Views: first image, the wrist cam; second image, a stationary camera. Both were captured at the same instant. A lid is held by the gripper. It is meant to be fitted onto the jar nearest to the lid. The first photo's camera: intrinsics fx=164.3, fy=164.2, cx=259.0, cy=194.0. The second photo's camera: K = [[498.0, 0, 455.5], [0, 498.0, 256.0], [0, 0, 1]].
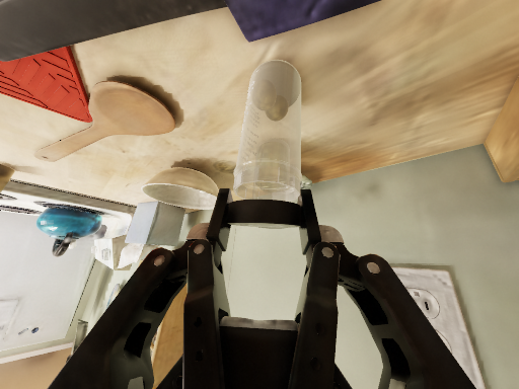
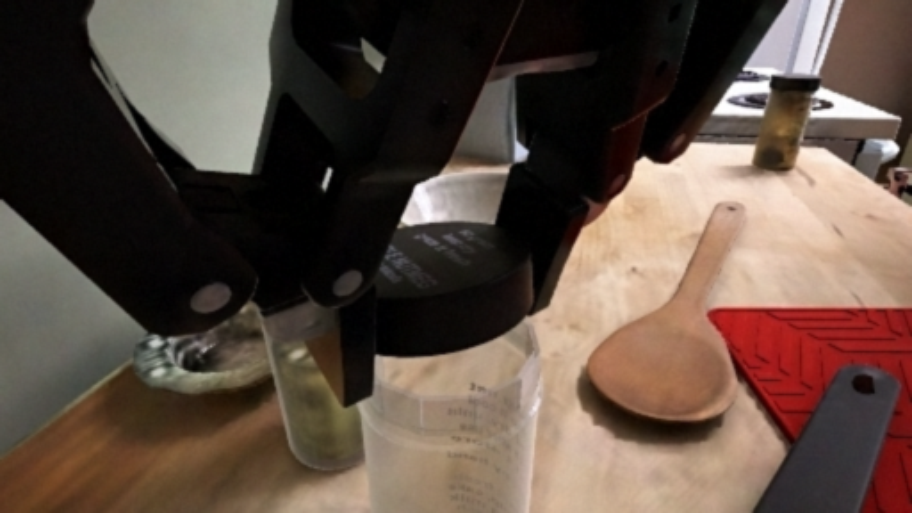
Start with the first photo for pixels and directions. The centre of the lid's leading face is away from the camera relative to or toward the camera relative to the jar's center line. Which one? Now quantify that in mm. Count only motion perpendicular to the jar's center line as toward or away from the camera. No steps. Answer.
away, 8.3 mm
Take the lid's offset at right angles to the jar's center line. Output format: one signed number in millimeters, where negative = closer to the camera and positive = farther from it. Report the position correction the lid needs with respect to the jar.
-8.3
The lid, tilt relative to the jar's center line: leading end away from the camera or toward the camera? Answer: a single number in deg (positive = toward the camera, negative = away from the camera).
7
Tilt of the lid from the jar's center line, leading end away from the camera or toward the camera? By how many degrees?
toward, 7°
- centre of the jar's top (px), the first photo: (266, 194)
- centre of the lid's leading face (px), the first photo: (264, 206)
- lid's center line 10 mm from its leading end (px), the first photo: (264, 220)
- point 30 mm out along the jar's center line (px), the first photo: (263, 240)
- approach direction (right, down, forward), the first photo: [0.07, -0.94, 0.34]
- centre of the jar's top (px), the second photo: (448, 337)
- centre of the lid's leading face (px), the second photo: (431, 302)
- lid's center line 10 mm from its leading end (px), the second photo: (426, 266)
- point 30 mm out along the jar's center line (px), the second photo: (444, 223)
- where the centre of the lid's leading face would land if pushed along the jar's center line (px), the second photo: (432, 321)
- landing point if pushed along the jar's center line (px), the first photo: (265, 198)
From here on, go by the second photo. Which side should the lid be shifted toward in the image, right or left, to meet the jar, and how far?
Right, 3.8 mm
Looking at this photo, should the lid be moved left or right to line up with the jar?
It should be moved right.
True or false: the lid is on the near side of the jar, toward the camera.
False
